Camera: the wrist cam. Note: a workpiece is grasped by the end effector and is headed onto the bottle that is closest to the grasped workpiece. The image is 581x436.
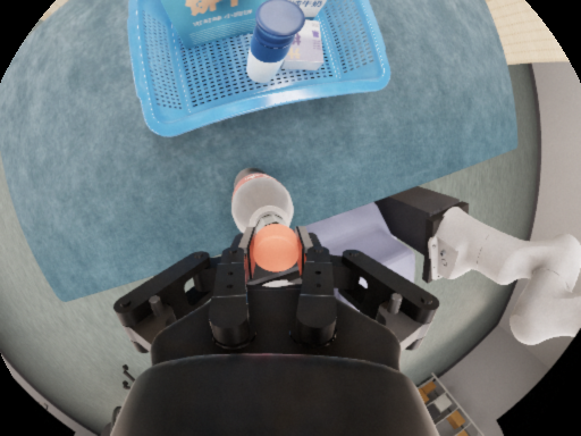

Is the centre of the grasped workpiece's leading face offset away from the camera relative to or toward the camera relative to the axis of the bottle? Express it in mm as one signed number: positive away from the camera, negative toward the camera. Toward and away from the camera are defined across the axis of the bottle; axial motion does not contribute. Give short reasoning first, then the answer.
Leading end at (275, 240), bottle at (273, 235)
Gap along the axis ≈ 5.3 mm
Pushed straight on, it lands at (274, 237)
Its miss has a component of 2.3 px away from the camera
Scale that way ≈ 1.27 px/mm
Offset = 2.3 / 1.27 = 1.8 mm
=> 1.8
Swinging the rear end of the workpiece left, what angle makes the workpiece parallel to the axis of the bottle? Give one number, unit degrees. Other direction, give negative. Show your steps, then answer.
Leading end at (275, 240)
10 mm back along its center line: (276, 249)
If it were straight, that would be at (278, 247)
The difference has a component of 3.2 px left
At about 1.52 px/mm, that's 3.2 / 1.52 = 2.1 mm
Its rear end leans asin(2.1 / 10) = 12° that way, so its leading end points right
=> -12
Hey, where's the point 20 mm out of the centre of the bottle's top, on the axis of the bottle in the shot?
(279, 247)
